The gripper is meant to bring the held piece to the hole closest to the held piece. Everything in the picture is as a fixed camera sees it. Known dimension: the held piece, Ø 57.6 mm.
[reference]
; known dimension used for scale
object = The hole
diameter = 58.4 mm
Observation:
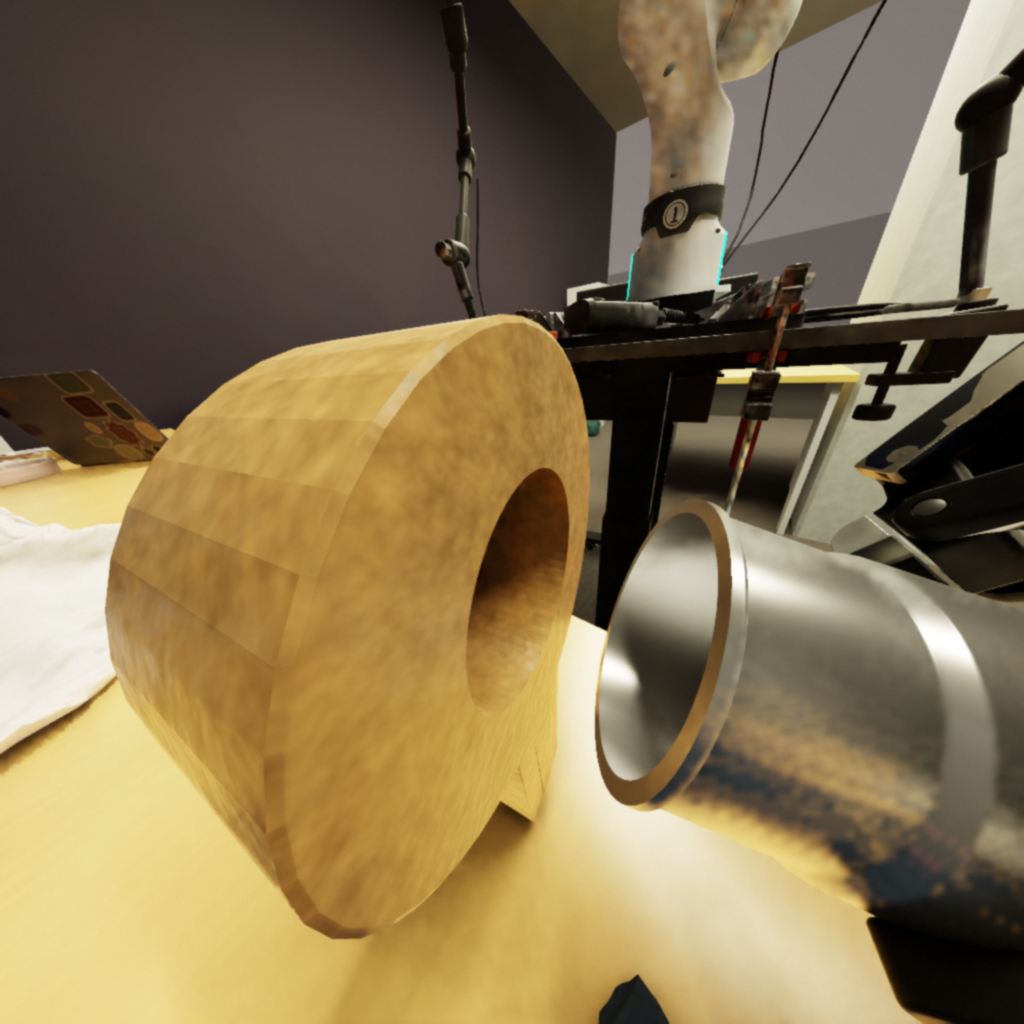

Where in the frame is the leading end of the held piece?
(642, 627)
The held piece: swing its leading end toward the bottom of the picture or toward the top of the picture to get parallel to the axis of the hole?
down
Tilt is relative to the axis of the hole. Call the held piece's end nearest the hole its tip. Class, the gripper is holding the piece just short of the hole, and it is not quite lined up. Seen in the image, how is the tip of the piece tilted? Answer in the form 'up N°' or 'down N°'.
up 6°
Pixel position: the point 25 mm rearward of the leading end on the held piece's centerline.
(770, 678)
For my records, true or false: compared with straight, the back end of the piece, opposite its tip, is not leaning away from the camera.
False
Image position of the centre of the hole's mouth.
(534, 584)
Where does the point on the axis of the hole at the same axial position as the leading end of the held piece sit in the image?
(644, 615)
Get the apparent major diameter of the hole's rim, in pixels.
253
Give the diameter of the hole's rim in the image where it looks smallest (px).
85
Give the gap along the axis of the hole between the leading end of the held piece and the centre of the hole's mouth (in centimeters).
2.58
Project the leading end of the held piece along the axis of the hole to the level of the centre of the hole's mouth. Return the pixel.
(530, 595)
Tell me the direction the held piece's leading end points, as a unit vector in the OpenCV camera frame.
[-0.93, -0.33, 0.17]
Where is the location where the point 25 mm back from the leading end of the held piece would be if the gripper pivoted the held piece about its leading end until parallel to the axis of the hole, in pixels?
(796, 672)
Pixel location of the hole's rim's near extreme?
(480, 566)
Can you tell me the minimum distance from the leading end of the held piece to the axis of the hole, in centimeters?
0.27
